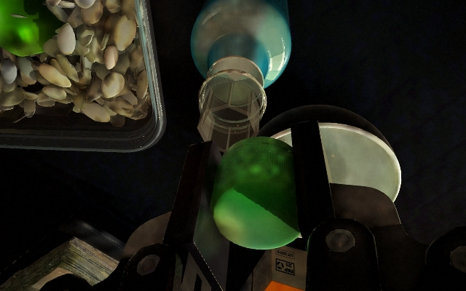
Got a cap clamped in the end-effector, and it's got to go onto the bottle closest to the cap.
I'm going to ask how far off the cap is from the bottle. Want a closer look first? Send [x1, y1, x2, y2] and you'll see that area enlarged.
[130, 40, 360, 270]
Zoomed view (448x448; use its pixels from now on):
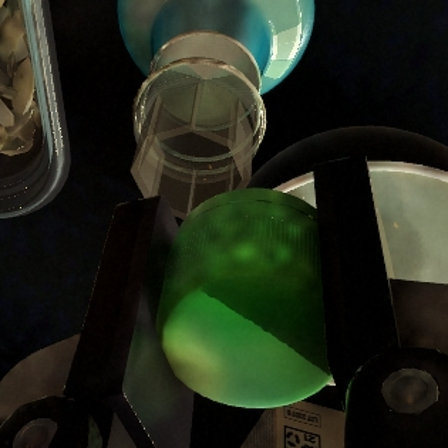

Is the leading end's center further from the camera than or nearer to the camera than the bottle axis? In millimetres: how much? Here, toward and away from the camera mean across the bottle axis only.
nearer, 1 mm

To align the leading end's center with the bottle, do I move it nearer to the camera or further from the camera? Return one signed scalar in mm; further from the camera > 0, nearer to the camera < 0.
1

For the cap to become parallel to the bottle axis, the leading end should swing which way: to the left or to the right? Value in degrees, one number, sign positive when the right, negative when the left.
-2

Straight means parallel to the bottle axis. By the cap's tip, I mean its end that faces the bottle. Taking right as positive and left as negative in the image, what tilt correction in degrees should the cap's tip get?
-2°
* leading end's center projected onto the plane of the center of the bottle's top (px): (258, 176)
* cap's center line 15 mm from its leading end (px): (251, 326)
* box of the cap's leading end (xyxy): [174, 187, 341, 320]

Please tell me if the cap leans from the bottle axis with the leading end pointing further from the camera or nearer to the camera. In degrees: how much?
further, 5°

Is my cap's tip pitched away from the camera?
Yes.
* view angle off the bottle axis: 36°
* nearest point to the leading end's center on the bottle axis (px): (178, 255)
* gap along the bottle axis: 21 mm
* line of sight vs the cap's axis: 38°
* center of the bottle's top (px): (190, 175)
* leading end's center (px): (256, 257)
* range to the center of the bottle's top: 12.7 cm
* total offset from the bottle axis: 12 mm
